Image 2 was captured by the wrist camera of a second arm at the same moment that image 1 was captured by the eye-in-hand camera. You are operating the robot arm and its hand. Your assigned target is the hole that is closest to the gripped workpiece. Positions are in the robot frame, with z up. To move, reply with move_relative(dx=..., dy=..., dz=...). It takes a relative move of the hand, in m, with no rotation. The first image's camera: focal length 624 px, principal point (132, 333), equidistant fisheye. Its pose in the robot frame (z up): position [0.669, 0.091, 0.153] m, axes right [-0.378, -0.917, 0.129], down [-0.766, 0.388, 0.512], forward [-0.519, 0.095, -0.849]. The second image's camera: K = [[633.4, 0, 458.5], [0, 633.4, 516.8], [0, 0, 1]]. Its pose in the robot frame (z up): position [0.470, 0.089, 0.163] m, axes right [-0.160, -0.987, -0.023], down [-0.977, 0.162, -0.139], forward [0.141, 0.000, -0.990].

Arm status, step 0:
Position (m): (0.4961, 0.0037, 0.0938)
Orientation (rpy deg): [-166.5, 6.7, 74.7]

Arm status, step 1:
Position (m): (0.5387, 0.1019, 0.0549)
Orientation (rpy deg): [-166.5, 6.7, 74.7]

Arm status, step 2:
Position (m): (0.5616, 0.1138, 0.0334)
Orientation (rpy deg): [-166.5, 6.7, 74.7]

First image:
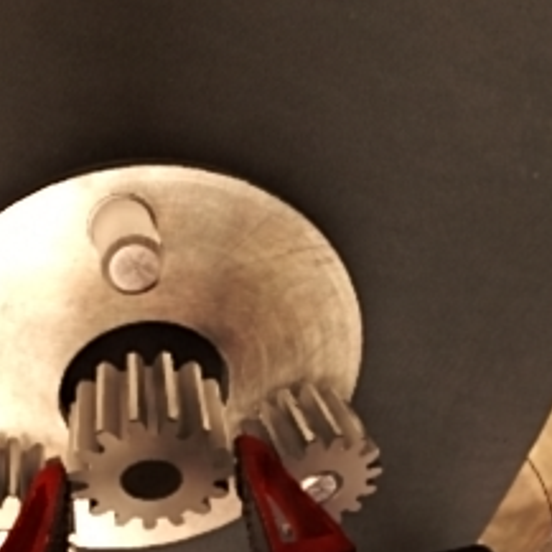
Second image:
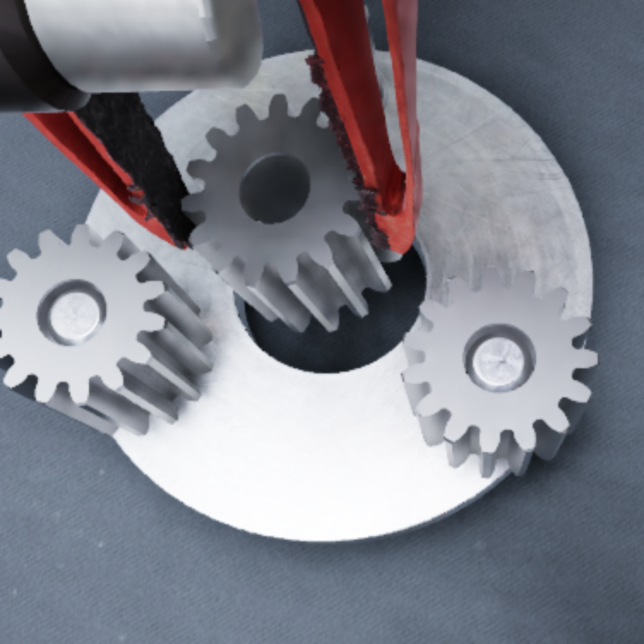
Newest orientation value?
[-166.5, 6.7, 74.7]

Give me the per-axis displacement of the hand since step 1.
(0.0229, 0.0119, -0.0215)

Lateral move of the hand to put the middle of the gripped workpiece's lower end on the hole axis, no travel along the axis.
move_relative(dx=-0.0024, dy=-0.0001, dz=0.0000)
